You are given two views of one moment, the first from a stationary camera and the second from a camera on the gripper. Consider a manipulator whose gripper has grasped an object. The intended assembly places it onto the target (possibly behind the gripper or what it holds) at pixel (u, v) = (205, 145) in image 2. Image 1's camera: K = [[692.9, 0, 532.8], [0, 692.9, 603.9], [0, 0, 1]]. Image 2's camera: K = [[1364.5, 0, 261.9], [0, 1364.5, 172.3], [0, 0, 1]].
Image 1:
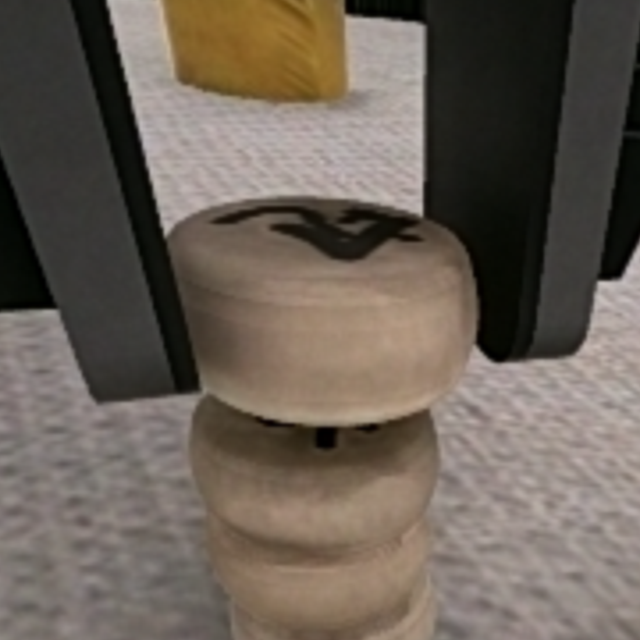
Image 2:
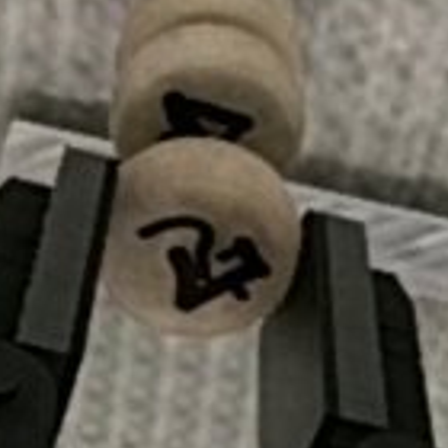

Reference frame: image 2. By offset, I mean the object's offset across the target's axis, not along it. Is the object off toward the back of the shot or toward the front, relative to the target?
Toward the back

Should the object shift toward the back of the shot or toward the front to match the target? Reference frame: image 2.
Toward the front

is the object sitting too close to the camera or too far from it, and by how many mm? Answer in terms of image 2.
too far from the camera, 5.6 mm
